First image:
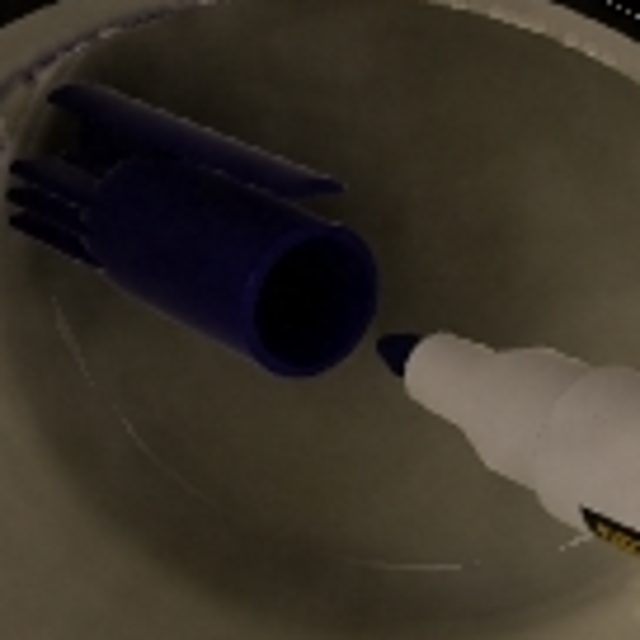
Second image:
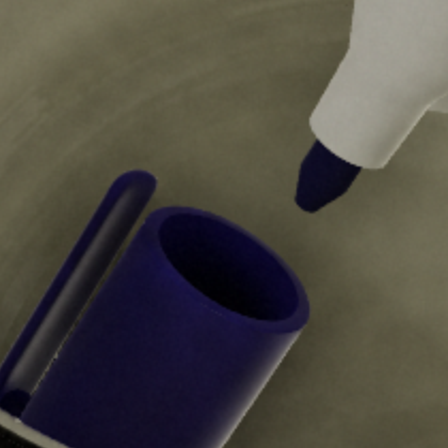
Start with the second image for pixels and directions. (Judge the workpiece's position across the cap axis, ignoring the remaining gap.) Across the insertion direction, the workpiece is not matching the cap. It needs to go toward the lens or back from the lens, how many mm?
Toward the lens, 1.1 mm.
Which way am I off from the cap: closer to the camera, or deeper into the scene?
Deeper into the scene.
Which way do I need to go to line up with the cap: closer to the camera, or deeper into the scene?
Closer to the camera.
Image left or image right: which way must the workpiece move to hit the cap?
Image left
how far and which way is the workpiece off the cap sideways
2.4 mm right
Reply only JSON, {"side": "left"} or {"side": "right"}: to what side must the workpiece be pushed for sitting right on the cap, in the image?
{"side": "left"}
